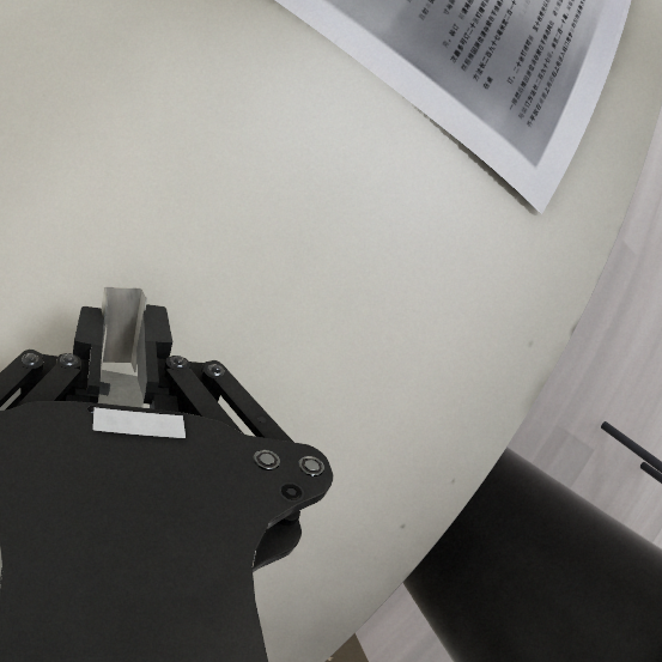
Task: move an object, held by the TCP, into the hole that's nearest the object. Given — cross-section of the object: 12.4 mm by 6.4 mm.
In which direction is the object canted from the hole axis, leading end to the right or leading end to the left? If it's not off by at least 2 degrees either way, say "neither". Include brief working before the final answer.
Leading end at (115, 367)
20 mm back along its center line: (122, 314)
If it were straight, that would be at (122, 313)
The difference has a component of 0.1 px to the left
At about 3.23 px/mm, that's 0.1 / 3.23 = 0.0 mm
Its tail end leans asin(0.0 / 20) = 0° that way
Answer: neither
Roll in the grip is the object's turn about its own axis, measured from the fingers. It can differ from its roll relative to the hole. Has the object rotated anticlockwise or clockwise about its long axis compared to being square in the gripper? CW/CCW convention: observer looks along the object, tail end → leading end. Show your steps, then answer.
Across its leading end, its midline runs from (96, 367) to (133, 367)
Square in the fingers, that would run from (96, 365) to (134, 369)
So it's rolled about 11° anticlockwise
Answer: Anticlockwise
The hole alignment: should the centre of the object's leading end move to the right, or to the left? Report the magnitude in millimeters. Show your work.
Leading end at (115, 367), hole at (90, 386)
Gap along the axis ≈ 9.7 mm
Pushed straight in, it lands at (112, 390)
Its miss has a component of 22.3 px to the right
Scale that way ≈ 3.0 px/mm
Offset = 22.3 / 3.0 = 7.4 mm
Answer: Left, 7.4 mm
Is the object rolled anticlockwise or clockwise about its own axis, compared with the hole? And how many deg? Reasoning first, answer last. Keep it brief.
Across its leading end, its midline runs from (96, 367) to (133, 367)
Matched to the hole, that would run from (96, 363) to (134, 370)
So it's rolled about 19° anticlockwise
Answer: Anticlockwise, 19 degrees
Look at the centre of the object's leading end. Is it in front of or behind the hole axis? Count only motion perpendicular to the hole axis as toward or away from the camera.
In front
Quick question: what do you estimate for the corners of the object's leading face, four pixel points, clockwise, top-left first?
(94, 361), (131, 361), (135, 372), (97, 372)
